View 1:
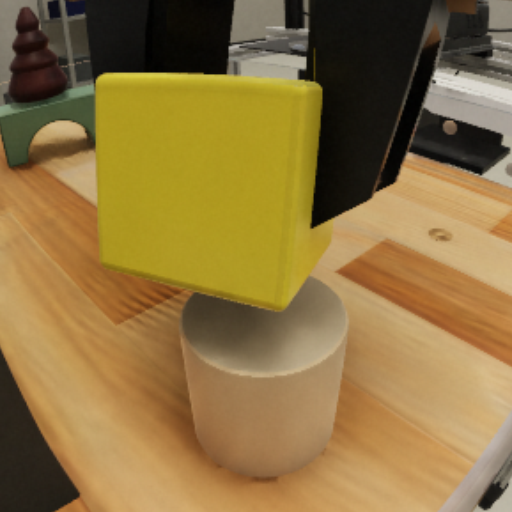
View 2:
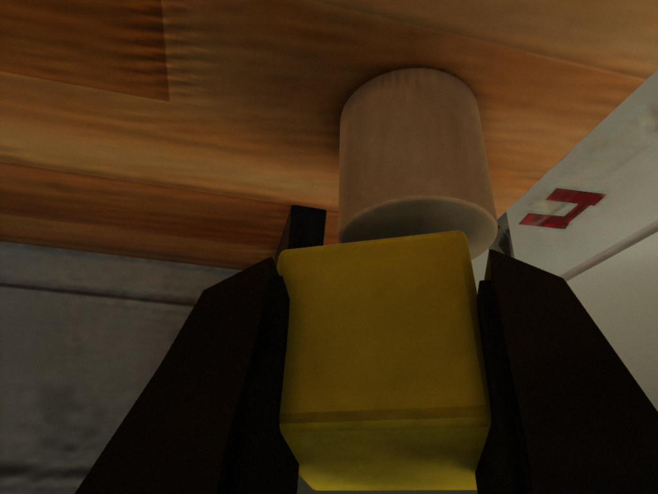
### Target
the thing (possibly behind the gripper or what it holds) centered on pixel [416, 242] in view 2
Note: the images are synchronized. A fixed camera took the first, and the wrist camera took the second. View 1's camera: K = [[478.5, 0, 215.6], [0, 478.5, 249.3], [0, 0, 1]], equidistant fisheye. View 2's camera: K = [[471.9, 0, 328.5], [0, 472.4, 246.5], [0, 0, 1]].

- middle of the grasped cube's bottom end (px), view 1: (225, 257)
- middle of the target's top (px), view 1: (263, 312)
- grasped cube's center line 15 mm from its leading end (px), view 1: (230, 166)
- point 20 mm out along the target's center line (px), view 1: (261, 205)
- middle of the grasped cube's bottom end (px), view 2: (381, 291)
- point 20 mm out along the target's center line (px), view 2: (424, 349)
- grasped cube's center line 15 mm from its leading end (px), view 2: (383, 370)
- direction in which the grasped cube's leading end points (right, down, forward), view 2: [0.05, -0.76, 0.65]
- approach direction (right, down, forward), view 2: [0.02, -0.88, 0.47]
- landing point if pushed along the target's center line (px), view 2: (380, 244)
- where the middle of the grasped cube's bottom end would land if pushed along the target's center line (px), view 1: (228, 303)
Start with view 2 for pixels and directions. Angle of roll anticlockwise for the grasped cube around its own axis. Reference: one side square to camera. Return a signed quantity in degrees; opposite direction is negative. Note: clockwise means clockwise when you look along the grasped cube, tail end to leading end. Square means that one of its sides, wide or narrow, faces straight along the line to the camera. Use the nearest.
+7
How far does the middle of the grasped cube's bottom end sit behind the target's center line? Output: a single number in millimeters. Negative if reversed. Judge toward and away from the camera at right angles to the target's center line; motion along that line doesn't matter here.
0
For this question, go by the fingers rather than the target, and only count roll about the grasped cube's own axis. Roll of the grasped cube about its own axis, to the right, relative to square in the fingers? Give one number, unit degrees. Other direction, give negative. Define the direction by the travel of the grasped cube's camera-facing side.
-5
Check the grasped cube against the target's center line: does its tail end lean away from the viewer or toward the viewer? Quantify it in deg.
12° toward
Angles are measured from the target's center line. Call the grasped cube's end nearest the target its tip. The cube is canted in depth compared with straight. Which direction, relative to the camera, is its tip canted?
Away from the camera
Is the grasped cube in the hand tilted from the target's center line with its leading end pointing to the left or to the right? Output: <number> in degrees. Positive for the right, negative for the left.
0
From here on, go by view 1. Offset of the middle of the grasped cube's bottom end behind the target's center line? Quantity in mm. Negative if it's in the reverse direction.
+3
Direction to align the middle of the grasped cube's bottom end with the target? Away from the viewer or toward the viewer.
toward
